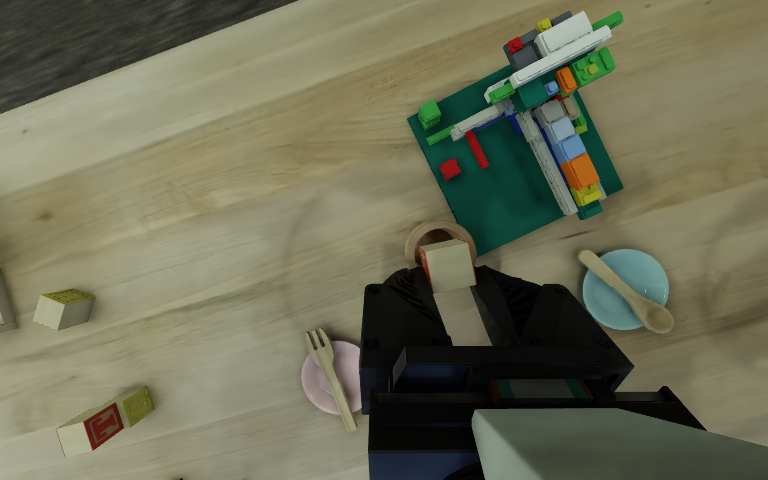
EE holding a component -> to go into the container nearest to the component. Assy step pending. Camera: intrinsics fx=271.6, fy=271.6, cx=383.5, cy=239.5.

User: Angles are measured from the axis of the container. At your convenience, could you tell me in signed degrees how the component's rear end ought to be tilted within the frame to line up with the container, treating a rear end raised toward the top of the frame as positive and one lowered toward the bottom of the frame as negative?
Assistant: +3°
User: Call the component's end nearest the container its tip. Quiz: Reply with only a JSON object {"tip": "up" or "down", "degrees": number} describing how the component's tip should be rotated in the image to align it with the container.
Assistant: {"tip": "down", "degrees": 3}
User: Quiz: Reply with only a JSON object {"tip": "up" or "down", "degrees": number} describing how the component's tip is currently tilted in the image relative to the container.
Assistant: {"tip": "up", "degrees": 3}
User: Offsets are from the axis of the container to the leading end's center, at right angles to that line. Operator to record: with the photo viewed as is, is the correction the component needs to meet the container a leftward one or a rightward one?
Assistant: Rightward
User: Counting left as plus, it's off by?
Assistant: 3 mm
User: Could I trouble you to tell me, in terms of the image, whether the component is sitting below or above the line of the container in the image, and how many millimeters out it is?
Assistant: Below, 3 mm
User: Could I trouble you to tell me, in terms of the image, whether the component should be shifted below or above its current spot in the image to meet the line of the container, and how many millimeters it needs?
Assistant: Above, 3 mm
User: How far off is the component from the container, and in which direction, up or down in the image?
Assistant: 3 mm down
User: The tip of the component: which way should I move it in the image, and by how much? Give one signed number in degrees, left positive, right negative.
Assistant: -4°
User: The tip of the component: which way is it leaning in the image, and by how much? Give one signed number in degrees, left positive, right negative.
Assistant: 4°
